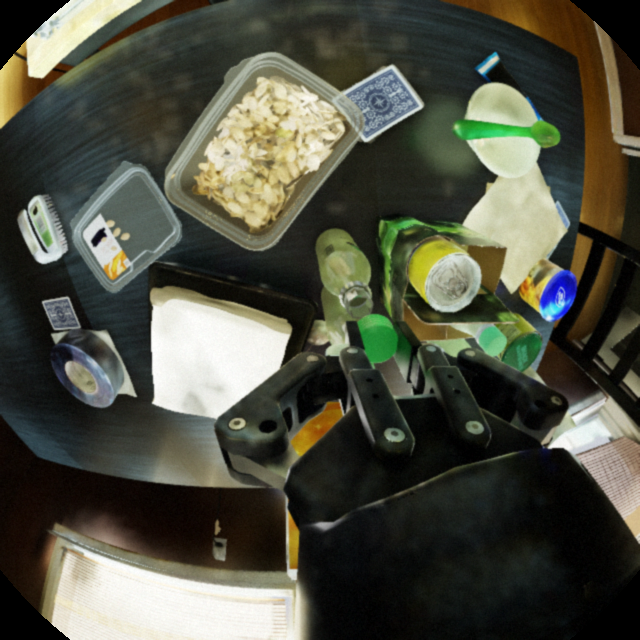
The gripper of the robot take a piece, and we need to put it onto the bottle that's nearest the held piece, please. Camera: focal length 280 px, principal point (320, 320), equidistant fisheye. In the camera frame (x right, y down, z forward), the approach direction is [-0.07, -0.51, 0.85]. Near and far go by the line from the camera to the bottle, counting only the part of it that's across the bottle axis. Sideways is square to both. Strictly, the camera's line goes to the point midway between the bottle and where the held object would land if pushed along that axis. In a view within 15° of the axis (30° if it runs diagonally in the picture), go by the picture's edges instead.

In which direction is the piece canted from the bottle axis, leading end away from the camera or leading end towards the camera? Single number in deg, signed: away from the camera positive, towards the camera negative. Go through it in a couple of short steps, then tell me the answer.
If it were straight, the piece would be seen about 37° from end-on
It's seen about 27° from end-on
Its back end leans 37 - 27 = 10° towards the camera, so its leading end points away from the camera
=> 10
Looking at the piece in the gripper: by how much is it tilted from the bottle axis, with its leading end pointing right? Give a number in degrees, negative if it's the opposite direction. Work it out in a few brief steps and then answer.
Leading end at (372, 331)
10 mm back along its center line: (375, 339)
If it were straight, that would be at (376, 341)
The difference has a component of 0.2 px left
At about 1.65 px/mm, that's 0.2 / 1.65 = 0.1 mm
Its back end leans asin(0.1 / 10) = 1° that way, so its leading end points right
=> 1
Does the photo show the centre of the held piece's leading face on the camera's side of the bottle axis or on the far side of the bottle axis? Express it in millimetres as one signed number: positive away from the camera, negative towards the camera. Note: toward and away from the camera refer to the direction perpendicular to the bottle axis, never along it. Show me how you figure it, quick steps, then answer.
Leading end at (372, 331), bottle at (360, 307)
Gap along the axis ≈ 34.1 mm
Pushed straight on, it lands at (362, 306)
Its miss has a component of 0.1 px towards the camera
Scale that way ≈ 1.16 px/mm
Offset = 0.1 / 1.16 = 0.1 mm
=> -0.1
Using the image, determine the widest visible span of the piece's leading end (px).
40
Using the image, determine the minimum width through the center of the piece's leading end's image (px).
35
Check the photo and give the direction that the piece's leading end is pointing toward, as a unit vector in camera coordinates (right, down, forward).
[0.00, -0.39, 0.92]
